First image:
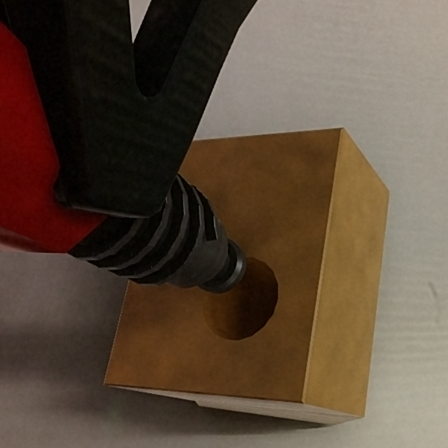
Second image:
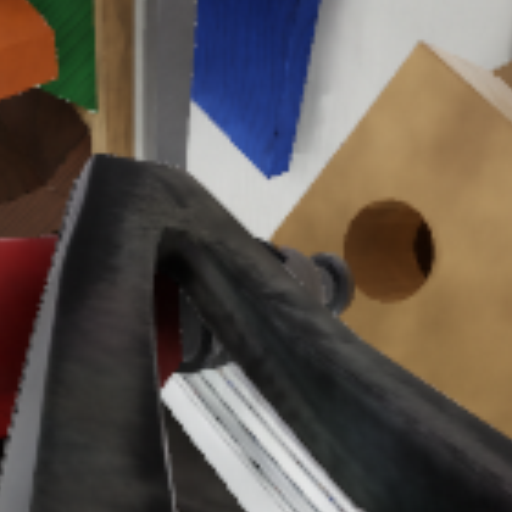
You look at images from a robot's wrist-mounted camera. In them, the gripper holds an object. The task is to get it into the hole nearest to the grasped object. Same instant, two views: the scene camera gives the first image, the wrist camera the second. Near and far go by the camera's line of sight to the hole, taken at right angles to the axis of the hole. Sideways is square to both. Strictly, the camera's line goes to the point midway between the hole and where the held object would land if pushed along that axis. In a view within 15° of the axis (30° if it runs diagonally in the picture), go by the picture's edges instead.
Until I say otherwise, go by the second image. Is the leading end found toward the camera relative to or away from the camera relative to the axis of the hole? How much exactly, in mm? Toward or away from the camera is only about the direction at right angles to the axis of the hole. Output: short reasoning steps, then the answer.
The second image: leading end at (330, 284), hole at (387, 250)
The first image: leading end at (222, 267), hole at (239, 297)
Let g be the gap along the axis, d the offset away from the second image's camera, and s the offset downward in the second image
s ≈ 5.5 mm
In the second image it looks 10.7 mm out along the axis: 0.49 g + 0.87 d - 0.03 s = 10.7
In the first image it looks 6.2 mm out along the axis: 0.59 g - 0.76 d - 0.27 s = 6.2
Solving: g = 16.9 mm, d = 3.0 mm
Answer: 3.0 mm away

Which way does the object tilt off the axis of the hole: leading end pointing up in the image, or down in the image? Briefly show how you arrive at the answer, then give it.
Leading end at (330, 284)
50 mm back along its center line: (109, 319)
If it were straight, that would be at (127, 304)
The difference has a component of 14.8 px down in the image
At about 7.2 px/mm, that's 14.8 / 7.2 = 2.1 mm
Its tail end leans asin(2.1 / 50) = 2° that way, so its leading end points up in the image
Answer: up

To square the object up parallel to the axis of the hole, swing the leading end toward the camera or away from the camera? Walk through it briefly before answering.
If it were straight, the object would be seen about 33° from end-on
It's seen about 38° from end-on
Its tail end leans 38 - 33 = 5° away from the camera, so its leading end points toward the camera
Answer: away
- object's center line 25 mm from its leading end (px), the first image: (153, 227)
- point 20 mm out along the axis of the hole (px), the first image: (189, 273)
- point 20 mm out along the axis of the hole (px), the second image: (333, 254)
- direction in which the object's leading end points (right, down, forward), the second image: [0.70, 0.02, 0.71]
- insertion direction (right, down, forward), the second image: [0.64, 0.07, 0.76]
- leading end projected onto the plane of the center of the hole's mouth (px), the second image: (376, 279)
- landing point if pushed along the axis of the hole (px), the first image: (262, 289)

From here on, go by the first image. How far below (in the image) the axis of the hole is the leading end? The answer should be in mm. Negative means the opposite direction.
-4.3
